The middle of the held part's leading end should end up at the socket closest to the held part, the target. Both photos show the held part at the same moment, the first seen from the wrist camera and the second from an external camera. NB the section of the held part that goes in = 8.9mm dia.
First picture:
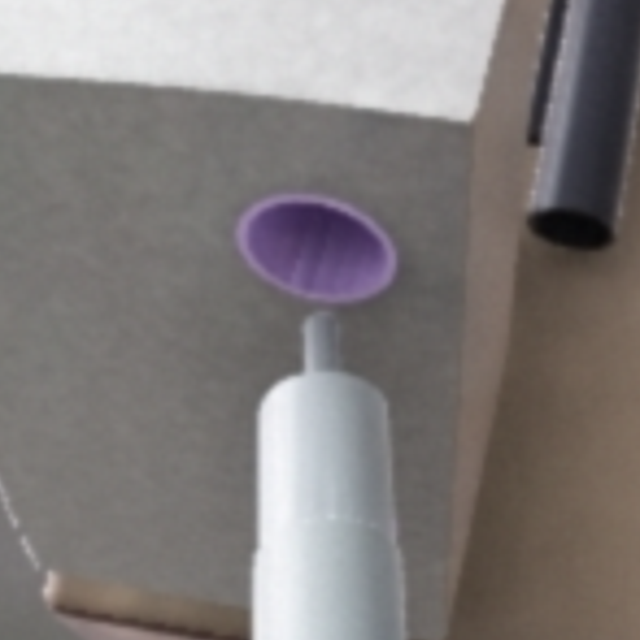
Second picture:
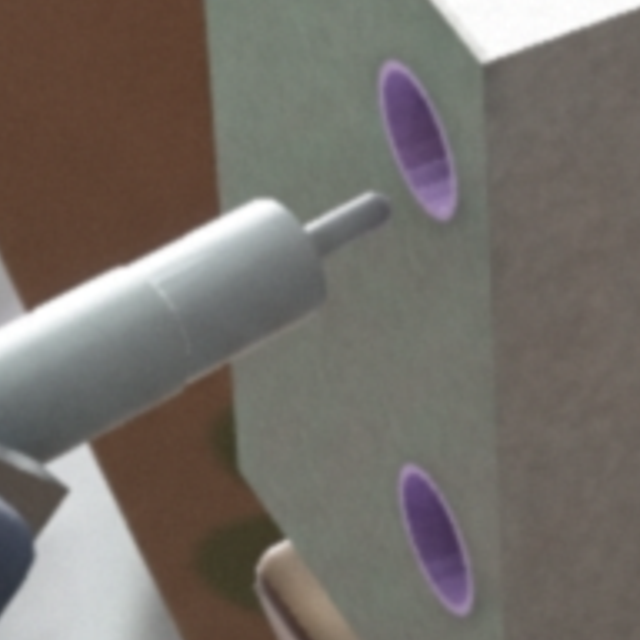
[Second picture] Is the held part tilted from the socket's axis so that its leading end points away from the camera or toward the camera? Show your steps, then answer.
If it were straight, the held part would be seen about 72° from end-on
It's seen about 58° from end-on
Its back end leans 72 - 58 = 14° toward the camera, so its leading end points away from the camera
=> away
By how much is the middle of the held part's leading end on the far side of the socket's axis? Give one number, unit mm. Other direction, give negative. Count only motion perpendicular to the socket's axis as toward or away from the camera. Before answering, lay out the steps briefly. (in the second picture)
The second picture: leading end at [386, 203], socket at [417, 140]
The first picture: leading end at [321, 315], socket at [316, 250]
Let g be the gap along the axis, d the offset away from the second picture's camera, and s the offset downward in the second picture
s ≈ 3.5 mm
In the second picture it looks 3.5 mm out along the axis: 0.95 g + 0.32 d = 3.5
In the first picture it looks 1.8 mm across the axis (right is positive): -0.52 d + 0.85 s = 1.8
Solving: g = 2.9 mm, d = 2.3 mm
=> 2.3
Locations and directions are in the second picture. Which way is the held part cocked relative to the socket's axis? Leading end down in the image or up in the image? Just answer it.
up
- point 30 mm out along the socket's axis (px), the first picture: [208, 603]
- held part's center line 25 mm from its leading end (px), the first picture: [329, 596]
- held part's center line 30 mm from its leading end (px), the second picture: [55, 380]
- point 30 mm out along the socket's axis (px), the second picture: [28, 282]
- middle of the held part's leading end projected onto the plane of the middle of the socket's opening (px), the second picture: [425, 190]
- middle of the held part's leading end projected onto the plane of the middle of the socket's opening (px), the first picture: [330, 285]
